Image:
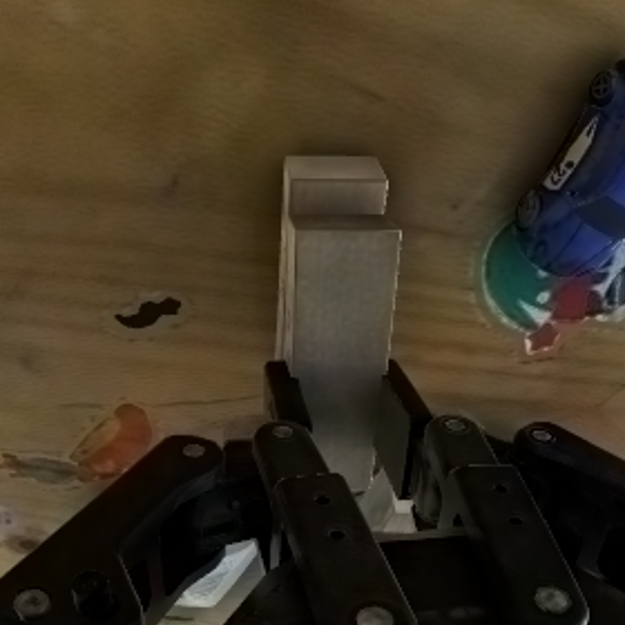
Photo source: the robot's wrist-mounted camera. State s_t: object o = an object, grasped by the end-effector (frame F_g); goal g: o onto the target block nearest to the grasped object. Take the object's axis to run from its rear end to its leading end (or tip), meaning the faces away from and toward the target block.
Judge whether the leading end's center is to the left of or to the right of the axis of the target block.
left
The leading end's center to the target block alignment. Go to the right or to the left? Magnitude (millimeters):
right, 2.4 mm
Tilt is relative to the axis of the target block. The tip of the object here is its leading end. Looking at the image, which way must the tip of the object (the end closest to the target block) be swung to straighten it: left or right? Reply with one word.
right
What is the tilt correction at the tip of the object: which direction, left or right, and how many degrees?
Right, 5°
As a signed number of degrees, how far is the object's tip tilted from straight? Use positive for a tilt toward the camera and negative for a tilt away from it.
-14°
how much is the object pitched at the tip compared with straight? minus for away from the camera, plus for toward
-14°
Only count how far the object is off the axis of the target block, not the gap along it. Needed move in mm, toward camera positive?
5.9 mm
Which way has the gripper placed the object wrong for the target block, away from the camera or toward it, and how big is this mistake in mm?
Away from the camera, 5.9 mm.
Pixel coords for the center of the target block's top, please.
(327, 301)
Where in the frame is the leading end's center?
(329, 349)
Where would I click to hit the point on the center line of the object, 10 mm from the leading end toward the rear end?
(336, 367)
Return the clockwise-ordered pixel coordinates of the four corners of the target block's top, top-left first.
(288, 178), (390, 179), (355, 395), (276, 397)
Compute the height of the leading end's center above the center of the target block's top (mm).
12.9 mm
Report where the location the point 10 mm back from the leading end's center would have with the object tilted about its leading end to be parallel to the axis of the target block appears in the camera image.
(334, 376)
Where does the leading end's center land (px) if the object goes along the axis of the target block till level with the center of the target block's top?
(323, 319)
